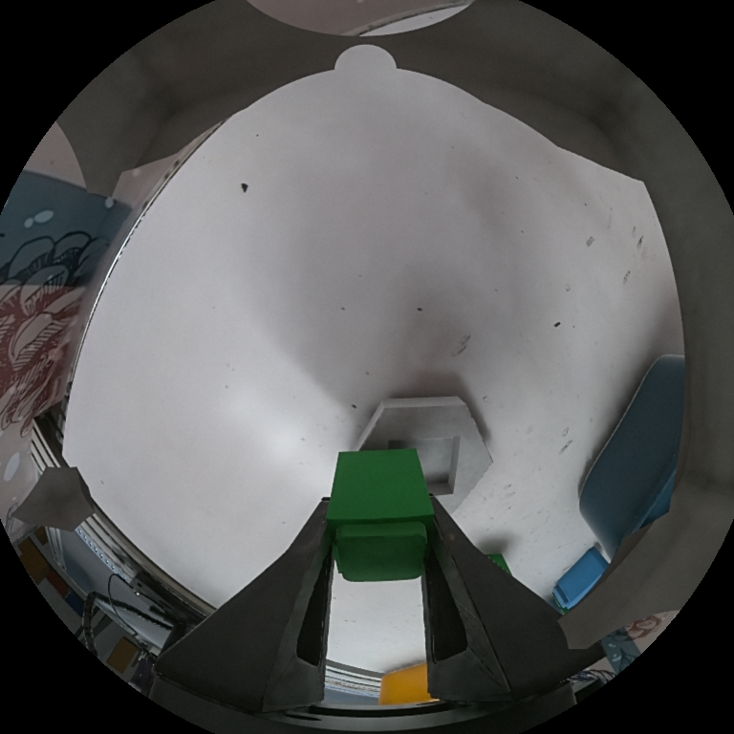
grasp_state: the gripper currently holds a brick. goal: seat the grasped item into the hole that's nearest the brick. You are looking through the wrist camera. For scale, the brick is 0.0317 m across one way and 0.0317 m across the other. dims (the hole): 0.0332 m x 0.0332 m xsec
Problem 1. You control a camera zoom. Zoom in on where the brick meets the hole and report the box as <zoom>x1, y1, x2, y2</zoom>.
<zoom>270, 380, 530, 640</zoom>
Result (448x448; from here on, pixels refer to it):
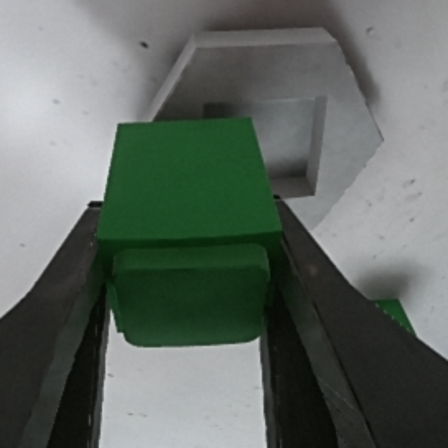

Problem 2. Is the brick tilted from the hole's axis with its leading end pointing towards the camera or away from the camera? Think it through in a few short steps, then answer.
Leading end at [186, 172]
30 mm back along its center line: [190, 261]
If it were straight, that would be at [191, 254]
The difference has a component of 7.2 px away from the camera
At about 3.41 px/mm, that's 7.2 / 3.41 = 2.1 mm
Its tail end leans asin(2.1 / 30) = 4° that way, so its leading end points towards the camera
So: towards

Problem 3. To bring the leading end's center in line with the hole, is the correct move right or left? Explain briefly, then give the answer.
Leading end at [186, 172], hole at [263, 153]
Gap along the axis ≈ 9.1 mm
Pushed straight in, it lands at [185, 153]
Its miss has a component of 76.4 px left
Scale that way ≈ 3.72 px/mm
Offset = 76.4 / 3.72 = 20.5 mm
So: right

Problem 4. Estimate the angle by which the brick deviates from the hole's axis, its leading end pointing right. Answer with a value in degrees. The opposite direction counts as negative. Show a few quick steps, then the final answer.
Leading end at [186, 172]
30 mm back along its center line: [190, 261]
If it were straight, that would be at [191, 254]
The difference has a component of 2.8 px left
At about 5.02 px/mm, that's 2.8 / 5.02 = 0.6 mm
Its tail end leans asin(0.6 / 30) = 1° that way, so its leading end points right
So: 1

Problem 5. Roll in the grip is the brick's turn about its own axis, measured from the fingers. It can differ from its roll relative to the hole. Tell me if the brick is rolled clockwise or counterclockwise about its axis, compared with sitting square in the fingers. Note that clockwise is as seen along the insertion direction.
counterclockwise

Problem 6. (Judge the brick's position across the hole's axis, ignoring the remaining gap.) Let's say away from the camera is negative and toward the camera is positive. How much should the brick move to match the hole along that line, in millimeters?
-5.2 mm
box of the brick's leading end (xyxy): [117, 116, 251, 217]
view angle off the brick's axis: 39 degrees
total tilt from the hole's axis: 4 degrees
